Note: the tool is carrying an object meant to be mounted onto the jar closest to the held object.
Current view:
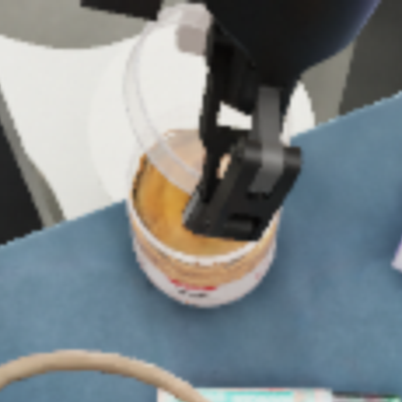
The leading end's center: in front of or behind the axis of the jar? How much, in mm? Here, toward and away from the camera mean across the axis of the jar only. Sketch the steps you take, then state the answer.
Leading end at (204, 114), jar at (204, 181)
Gap along the axis ≈ 22.2 mm
Pushed straight on, it lands at (204, 141)
Its miss has a component of 40.5 px away from the viewer
Scale that way ≈ 1.97 px/mm
Offset = 40.5 / 1.97 = 20.6 mm
Answer: 20.6 mm behind
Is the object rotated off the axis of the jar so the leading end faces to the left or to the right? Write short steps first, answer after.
Leading end at (204, 114)
10 mm back along its center line: (213, 102)
If it were straight, that would be at (204, 101)
The difference has a component of 9.5 px to the right
At about 2.12 px/mm, that's 9.5 / 2.12 = 4.5 mm
Its upper end leans asin(4.5 / 10) = 27° that way, so its leading end points to the left
Answer: Left
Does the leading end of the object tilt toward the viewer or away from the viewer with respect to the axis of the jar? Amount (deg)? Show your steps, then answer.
Leading end at (204, 114)
10 mm back along its center line: (213, 102)
If it were straight, that would be at (204, 101)
The difference has a component of 0.2 px toward the viewer
At about 2.13 px/mm, that's 0.2 / 2.13 = 0.1 mm
Its upper end leans asin(0.1 / 10) = 1° that way, so its leading end points away from the viewer
Answer: 1° away
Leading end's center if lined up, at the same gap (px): (203, 156)
